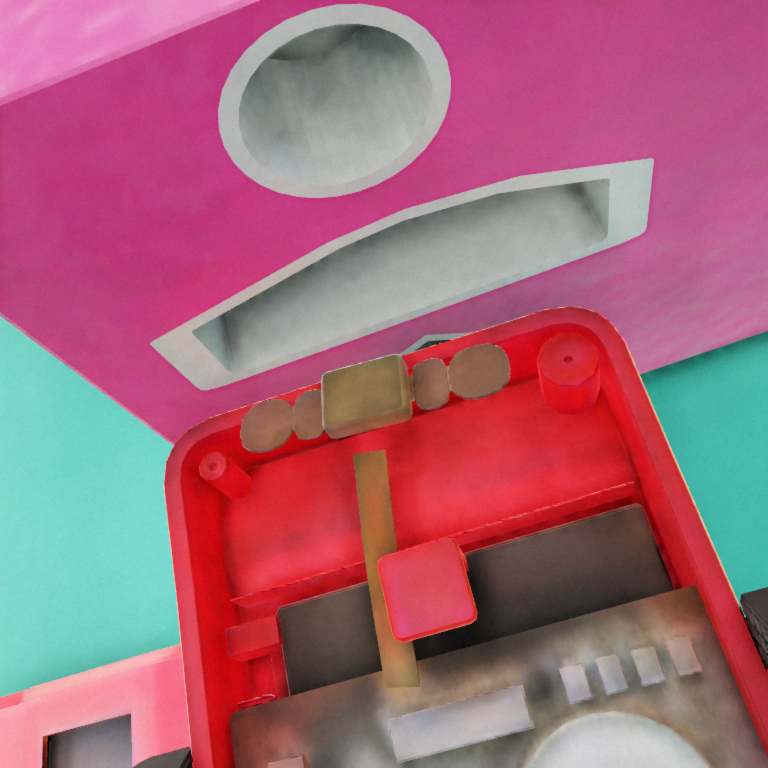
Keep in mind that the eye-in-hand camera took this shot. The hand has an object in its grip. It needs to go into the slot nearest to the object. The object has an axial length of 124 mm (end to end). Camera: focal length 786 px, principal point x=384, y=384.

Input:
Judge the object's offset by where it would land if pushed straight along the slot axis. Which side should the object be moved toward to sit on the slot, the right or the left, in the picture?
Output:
right
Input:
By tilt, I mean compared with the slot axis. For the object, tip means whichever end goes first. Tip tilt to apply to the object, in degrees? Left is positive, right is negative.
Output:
+1.8°
